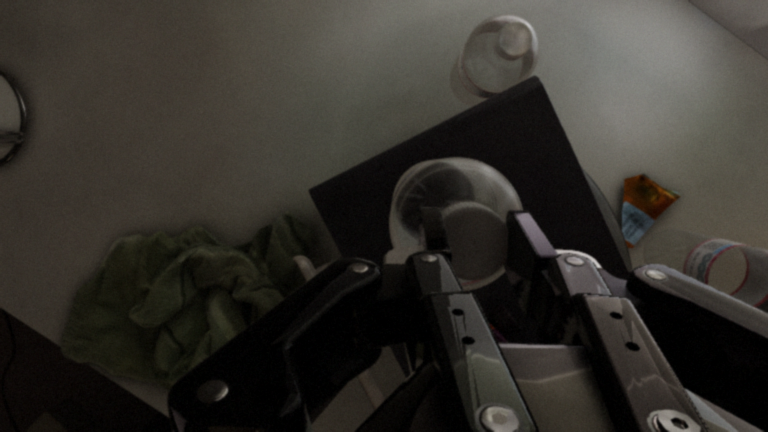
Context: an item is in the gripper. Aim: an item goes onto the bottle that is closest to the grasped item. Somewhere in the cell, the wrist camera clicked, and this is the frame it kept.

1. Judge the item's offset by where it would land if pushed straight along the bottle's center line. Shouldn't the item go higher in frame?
No
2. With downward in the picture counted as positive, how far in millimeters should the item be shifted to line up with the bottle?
+1.5 mm
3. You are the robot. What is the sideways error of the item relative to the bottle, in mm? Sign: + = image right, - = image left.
-1.7 mm
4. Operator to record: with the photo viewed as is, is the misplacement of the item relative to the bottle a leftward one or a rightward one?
Leftward
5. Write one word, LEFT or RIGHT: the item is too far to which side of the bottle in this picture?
LEFT
